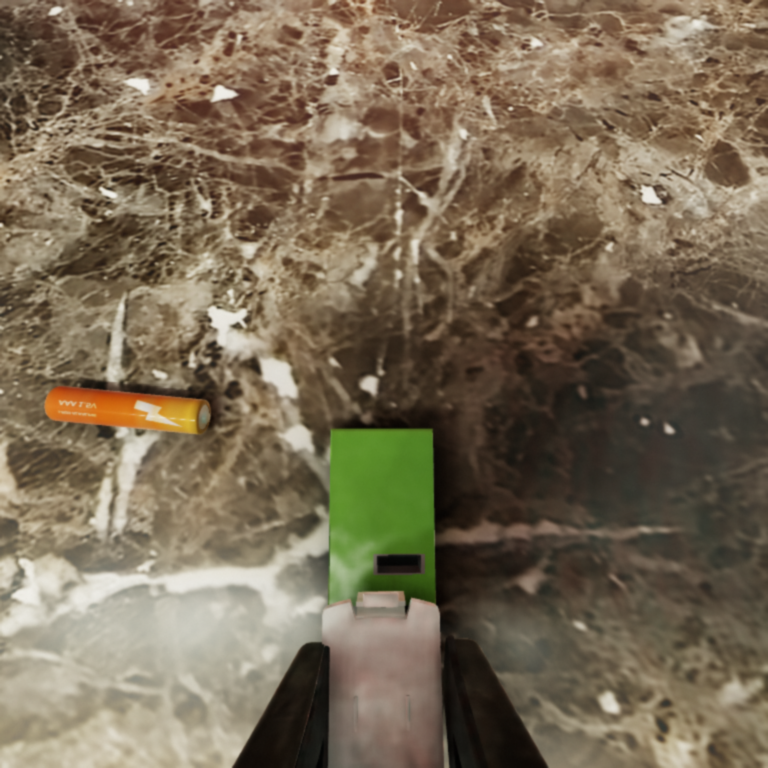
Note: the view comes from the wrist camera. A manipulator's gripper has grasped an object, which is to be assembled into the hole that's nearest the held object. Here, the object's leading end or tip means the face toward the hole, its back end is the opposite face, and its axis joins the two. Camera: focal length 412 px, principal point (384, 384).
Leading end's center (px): (380, 594)
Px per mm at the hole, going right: 3.8
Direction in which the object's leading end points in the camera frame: [-0.01, 0.14, 0.99]
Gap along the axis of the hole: 11.0 mm
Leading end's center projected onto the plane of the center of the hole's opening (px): (379, 578)
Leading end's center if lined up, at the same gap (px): (402, 578)
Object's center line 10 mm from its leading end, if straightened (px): (382, 612)
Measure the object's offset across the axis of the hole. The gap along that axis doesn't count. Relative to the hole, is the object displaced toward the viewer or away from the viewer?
Away from the viewer
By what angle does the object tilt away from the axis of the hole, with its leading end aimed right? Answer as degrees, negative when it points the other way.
1
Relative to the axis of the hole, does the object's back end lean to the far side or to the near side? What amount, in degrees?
Near side, 1°
